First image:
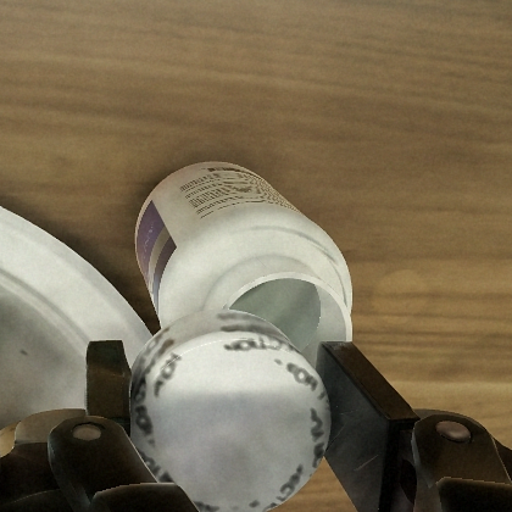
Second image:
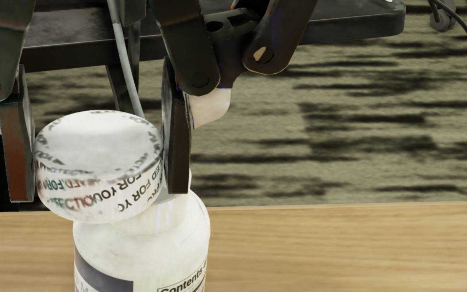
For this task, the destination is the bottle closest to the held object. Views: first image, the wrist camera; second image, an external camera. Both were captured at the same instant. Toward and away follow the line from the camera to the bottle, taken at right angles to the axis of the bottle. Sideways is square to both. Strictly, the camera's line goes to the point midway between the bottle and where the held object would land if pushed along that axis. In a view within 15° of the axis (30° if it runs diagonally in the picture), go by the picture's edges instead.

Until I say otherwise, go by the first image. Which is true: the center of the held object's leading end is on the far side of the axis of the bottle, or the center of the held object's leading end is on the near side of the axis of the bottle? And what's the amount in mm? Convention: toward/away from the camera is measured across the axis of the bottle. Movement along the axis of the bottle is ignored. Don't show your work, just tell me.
1.7 mm to the far side
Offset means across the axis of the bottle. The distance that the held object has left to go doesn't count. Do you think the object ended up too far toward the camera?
No
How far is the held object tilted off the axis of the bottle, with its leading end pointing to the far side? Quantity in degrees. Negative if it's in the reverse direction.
5
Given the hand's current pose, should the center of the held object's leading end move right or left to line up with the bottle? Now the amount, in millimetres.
17.6 mm right
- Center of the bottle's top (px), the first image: [281, 341]
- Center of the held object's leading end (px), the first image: [214, 393]
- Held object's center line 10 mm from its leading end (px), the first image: [223, 413]
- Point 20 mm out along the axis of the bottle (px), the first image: [311, 384]
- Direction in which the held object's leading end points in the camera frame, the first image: [-0.06, -0.22, 0.97]
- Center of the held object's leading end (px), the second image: [100, 188]
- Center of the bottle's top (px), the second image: [144, 173]
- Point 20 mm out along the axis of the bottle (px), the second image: [146, 124]
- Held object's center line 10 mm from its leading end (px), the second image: [99, 161]
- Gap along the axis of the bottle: 3.1 mm
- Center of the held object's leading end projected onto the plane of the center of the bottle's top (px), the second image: [100, 195]
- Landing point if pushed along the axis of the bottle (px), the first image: [212, 386]
